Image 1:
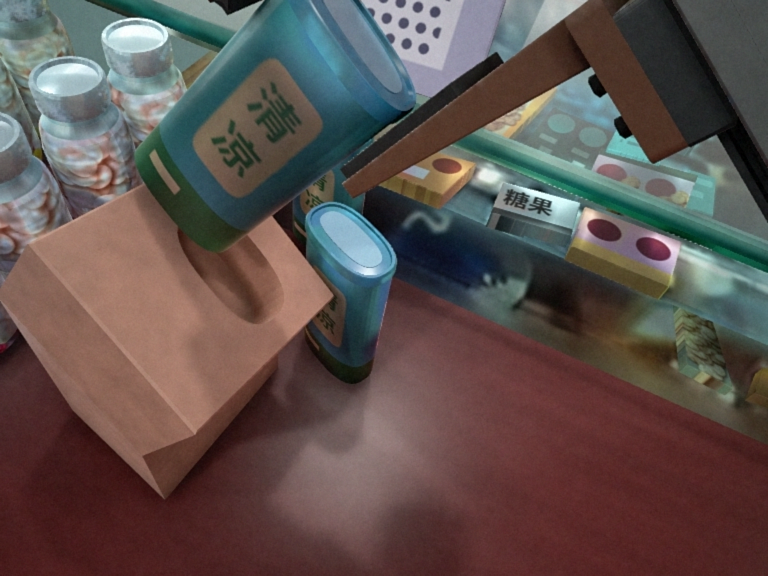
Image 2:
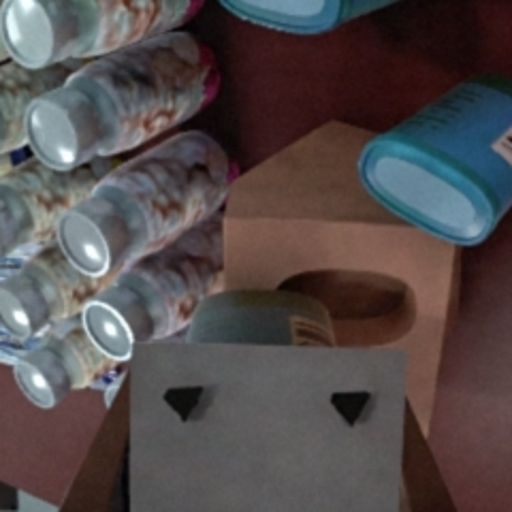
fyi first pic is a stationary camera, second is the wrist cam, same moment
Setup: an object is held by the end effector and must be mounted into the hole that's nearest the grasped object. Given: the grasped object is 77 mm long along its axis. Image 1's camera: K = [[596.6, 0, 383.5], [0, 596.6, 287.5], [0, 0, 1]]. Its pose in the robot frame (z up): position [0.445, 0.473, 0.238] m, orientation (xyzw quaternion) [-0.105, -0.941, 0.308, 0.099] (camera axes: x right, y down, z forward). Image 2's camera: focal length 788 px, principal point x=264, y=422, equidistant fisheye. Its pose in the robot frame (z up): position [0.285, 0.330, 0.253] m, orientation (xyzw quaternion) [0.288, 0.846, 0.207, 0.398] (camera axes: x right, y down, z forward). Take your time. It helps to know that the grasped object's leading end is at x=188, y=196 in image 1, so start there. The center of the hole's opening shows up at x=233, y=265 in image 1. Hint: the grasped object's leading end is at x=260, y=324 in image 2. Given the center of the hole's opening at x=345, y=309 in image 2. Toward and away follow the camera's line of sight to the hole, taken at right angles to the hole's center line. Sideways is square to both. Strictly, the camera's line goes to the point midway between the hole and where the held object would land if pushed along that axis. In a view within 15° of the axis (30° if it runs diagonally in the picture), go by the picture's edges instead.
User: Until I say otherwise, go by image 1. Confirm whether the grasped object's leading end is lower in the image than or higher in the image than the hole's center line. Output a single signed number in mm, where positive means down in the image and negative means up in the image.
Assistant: -24.4
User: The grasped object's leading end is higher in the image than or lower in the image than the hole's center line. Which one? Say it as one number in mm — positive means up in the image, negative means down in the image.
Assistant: 24.4
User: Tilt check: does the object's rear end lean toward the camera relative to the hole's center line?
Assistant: No
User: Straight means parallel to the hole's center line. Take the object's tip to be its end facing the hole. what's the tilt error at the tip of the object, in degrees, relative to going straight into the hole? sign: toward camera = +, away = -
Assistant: +5°
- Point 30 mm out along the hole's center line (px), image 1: x=282, y=226
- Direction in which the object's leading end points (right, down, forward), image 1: [-0.70, 0.38, 0.61]
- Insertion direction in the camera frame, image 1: [-0.65, 0.34, 0.68]
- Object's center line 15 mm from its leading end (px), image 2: x=260, y=343
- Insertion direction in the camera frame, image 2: [0.02, -0.53, 0.85]
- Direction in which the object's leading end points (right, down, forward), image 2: [0.00, -0.44, 0.90]
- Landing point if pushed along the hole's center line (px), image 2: x=261, y=313
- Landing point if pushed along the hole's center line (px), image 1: x=177, y=207
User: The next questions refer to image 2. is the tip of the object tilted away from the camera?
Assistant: yes
